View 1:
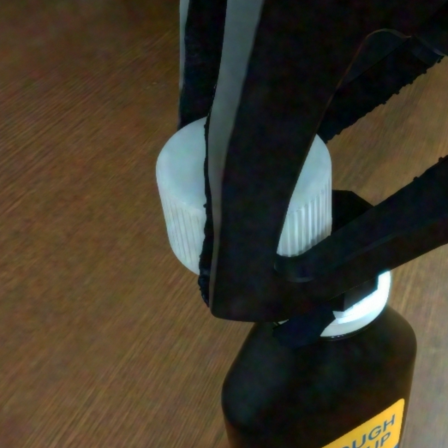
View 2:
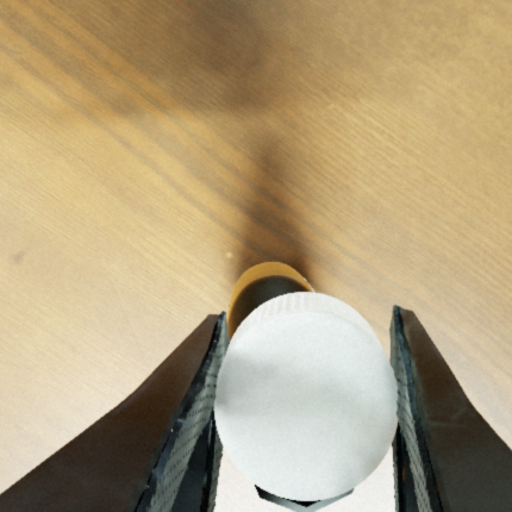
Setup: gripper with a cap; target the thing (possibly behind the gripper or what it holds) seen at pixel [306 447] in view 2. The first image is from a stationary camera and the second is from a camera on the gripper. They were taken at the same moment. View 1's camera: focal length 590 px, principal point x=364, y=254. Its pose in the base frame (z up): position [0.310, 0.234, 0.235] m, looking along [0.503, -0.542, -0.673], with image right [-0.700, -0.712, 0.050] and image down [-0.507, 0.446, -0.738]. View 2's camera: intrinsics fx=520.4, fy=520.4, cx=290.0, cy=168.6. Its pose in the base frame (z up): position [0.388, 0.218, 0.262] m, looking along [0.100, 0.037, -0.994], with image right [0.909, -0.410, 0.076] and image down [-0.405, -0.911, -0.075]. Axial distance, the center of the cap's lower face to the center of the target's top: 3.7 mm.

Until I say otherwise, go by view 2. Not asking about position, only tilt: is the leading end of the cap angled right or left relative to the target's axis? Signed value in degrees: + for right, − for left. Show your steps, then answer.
Leading end at x=305, y=374
10 mm back along its center line: x=305, y=392
If it were straight, that would be at x=311, y=392
The difference has a component of 4.9 px left
At about 5.93 px/mm, that's 4.9 / 5.93 = 0.8 mm
Its tail end leans asin(0.8 / 10) = 5° that way, so its leading end points right
Final answer: +5
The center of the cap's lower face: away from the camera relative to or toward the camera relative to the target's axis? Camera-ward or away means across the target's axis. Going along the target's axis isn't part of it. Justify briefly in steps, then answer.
View 2: leading end at x=305, y=374, target at x=306, y=447
View 1: leading end at x=251, y=224, target at x=324, y=223
Let g be the gap along the axis, d the offset away from view 2's camera, and s the offset to the right in view 2
s ≈ 3.4 mm
In view 2 it looks -11.8 mm out along the axis: 0.42 g + 0.91 d - 0.03 s = -11.8
In view 1 it looks -0.4 mm out along the axis: 0.77 g + 0.35 d + 0.53 s = -0.4
Solving: g = 3.8 mm, d = -14.6 mm
Final answer: Toward
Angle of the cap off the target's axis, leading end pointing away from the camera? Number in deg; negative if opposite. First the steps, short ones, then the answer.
Leading end at x=305, y=374
10 mm back along its center line: x=305, y=392
If it were straight, that would be at x=311, y=392
The difference has a component of 2.3 px toward the camera
At about 6.03 px/mm, that's 2.3 / 6.03 = 0.4 mm
Its tail end leans asin(0.4 / 10) = 2° that way, so its leading end points away from the camera
Final answer: +2
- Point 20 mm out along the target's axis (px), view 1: x=325, y=137
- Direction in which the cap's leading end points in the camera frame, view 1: [-0.07, 0.67, 0.74]
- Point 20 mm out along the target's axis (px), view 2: x=320, y=505
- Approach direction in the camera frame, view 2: [-0.08, 0.07, 0.99]
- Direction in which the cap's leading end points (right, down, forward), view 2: [0.01, 0.09, 1.00]
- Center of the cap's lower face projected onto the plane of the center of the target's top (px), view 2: x=303, y=368
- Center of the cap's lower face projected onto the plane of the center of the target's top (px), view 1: x=253, y=239
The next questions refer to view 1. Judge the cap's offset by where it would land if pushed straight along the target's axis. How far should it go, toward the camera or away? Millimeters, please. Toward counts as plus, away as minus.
-4.0 mm
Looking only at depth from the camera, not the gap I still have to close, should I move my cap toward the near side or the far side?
Toward the far side.
